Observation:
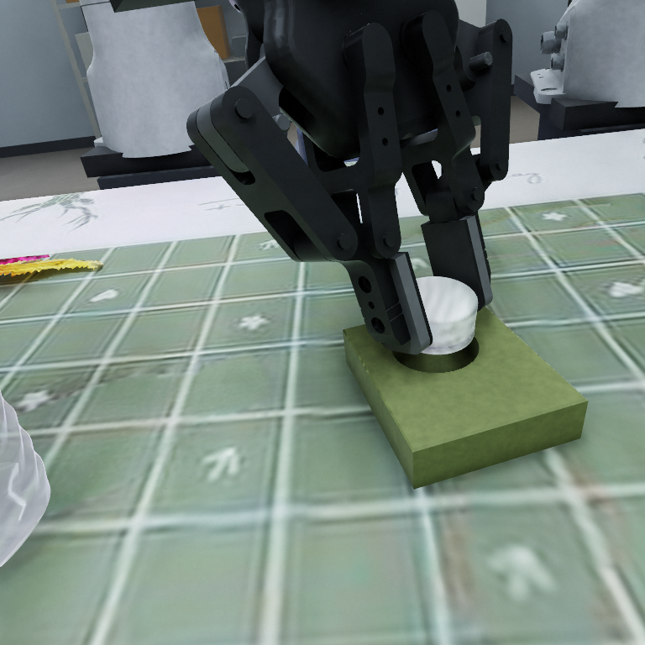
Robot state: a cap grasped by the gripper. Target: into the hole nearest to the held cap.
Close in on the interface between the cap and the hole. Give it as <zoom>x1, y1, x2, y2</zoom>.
<zoom>350, 240, 520, 410</zoom>
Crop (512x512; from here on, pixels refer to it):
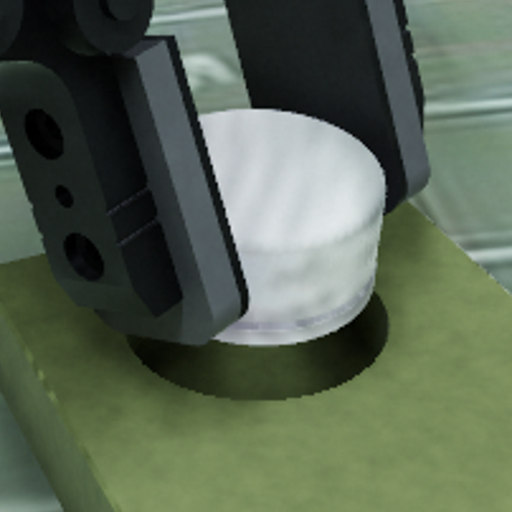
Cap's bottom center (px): (252, 269)
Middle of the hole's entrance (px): (254, 319)
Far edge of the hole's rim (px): (254, 247)
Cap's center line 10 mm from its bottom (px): (257, 208)
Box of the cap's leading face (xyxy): [133, 201, 373, 346]
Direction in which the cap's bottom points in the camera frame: [0.06, 0.80, 0.60]
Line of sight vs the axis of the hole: 54.1 degrees
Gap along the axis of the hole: 8.2 mm
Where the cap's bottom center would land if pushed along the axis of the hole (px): (252, 319)
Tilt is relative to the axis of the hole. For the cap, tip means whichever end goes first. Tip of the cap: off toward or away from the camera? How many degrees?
Away, 3.6°
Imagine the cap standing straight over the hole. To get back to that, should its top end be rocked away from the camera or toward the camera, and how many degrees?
Away from the camera, 3.6 degrees.
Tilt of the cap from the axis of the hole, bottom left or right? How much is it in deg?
Left, 3.5 degrees
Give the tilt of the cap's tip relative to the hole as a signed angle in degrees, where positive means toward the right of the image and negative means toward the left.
-3.5°
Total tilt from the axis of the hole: 5.0 degrees
